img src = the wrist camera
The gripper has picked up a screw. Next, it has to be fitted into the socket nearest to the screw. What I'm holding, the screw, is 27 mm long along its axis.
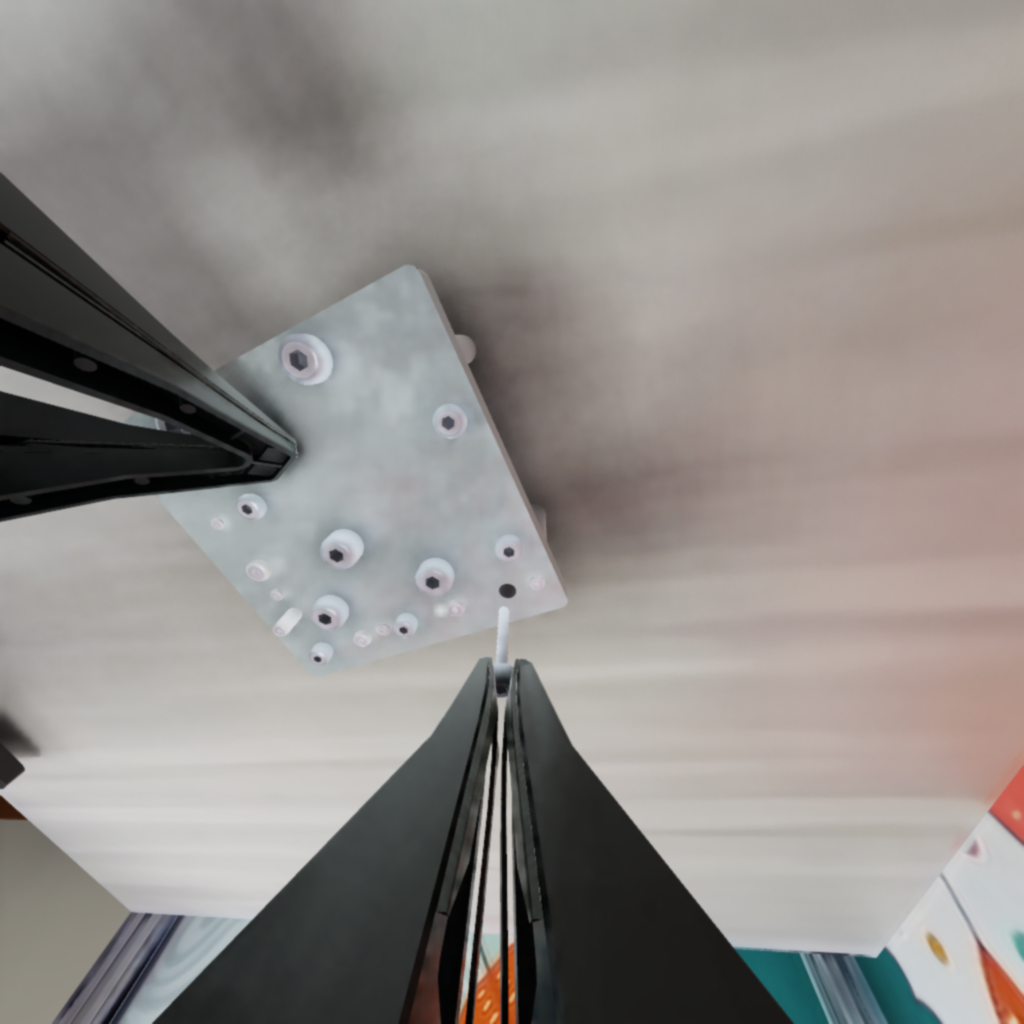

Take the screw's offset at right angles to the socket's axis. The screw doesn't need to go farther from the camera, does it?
Yes, it does.
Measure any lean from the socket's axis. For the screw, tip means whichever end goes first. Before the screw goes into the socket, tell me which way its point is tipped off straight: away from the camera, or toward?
Toward
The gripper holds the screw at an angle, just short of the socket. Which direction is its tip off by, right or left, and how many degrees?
Left, 3 degrees
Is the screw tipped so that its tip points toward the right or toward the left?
Its tip points toward the left.
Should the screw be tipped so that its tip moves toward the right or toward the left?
Its tip should move toward the right.
